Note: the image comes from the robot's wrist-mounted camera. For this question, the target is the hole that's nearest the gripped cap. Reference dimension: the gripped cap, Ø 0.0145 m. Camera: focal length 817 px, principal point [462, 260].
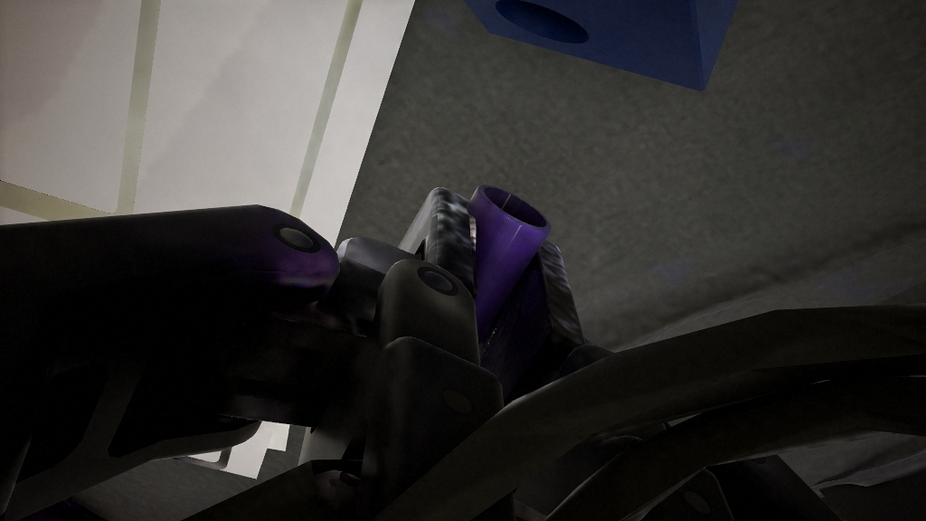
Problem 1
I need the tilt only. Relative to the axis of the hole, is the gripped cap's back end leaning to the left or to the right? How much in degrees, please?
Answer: 9 degrees left
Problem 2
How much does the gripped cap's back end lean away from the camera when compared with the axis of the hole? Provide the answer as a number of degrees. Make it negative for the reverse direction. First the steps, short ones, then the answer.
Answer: If it were straight, the gripped cap would be seen about 87° from end-on
It's seen about 105° from end-on
Its back end leans 105 - 87 = 18° further from the camera, so its leading end points nearer to the camera
Answer: 18
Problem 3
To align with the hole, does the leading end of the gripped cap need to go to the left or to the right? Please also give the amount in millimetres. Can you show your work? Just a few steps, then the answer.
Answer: Leading end at [515, 206], hole at [542, 22]
Gap along the axis ≈ 31.0 mm
Pushed straight in, it lands at [580, 33]
Its miss has a component of 40.0 px to the right
Scale that way ≈ 5.92 px/mm
Offset = 40.0 / 5.92 = 6.8 mm
Answer: 6.8 mm left
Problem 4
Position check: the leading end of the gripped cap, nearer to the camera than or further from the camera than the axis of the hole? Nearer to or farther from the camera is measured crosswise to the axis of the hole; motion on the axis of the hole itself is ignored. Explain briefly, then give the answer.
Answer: Leading end at [515, 206], hole at [542, 22]
Gap along the axis ≈ 31.0 mm
Pushed straight in, it lands at [580, 33]
Its miss has a component of 2.5 px nearer to the camera
Scale that way ≈ 1.69 px/mm
Offset = 2.5 / 1.69 = 1.5 mm
Answer: nearer
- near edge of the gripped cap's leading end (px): [510, 217]
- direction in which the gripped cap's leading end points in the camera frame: [0.47, -0.81, -0.34]
